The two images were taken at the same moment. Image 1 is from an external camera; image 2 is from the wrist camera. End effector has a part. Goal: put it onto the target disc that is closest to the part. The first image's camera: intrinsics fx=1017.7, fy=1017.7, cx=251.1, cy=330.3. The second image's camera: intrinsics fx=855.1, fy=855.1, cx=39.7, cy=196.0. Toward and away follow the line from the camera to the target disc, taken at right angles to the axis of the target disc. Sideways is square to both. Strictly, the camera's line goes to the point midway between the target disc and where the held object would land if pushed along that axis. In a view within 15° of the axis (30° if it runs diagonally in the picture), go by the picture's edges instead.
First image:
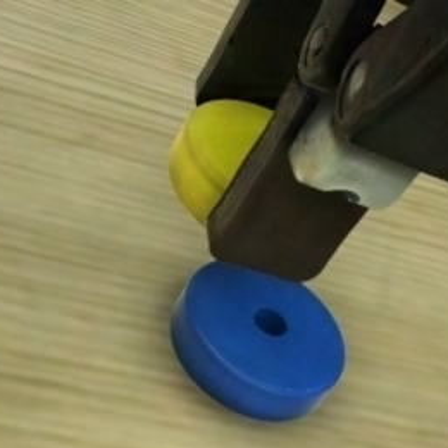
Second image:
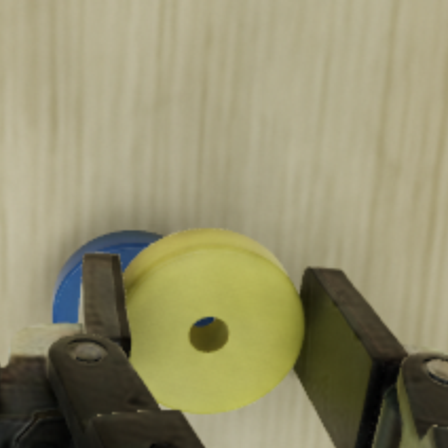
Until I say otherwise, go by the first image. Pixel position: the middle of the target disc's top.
(269, 321)

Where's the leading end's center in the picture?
(250, 199)

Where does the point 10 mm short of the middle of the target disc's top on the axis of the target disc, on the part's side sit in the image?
(291, 289)

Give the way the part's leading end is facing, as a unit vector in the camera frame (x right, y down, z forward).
[-0.46, 0.64, 0.62]

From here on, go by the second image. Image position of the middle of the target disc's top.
(133, 319)

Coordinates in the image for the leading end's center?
(200, 310)

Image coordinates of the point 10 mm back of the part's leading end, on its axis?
(209, 334)

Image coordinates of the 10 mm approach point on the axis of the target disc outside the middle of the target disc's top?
(136, 340)

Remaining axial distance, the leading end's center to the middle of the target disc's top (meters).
0.0200 m

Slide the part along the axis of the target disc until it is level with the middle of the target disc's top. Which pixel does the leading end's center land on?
(187, 270)

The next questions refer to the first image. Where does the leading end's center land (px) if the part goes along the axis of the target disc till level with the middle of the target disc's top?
(208, 268)

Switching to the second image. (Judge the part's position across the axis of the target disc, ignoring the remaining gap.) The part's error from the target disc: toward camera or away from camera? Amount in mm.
Toward camera, 9.0 mm.

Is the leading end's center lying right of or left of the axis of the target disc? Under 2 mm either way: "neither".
Right

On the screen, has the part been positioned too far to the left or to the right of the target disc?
It has been positioned too far to the right.

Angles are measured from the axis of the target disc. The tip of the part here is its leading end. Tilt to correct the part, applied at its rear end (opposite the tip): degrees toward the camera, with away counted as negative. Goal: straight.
2°

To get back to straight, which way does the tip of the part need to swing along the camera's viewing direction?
Away from the camera
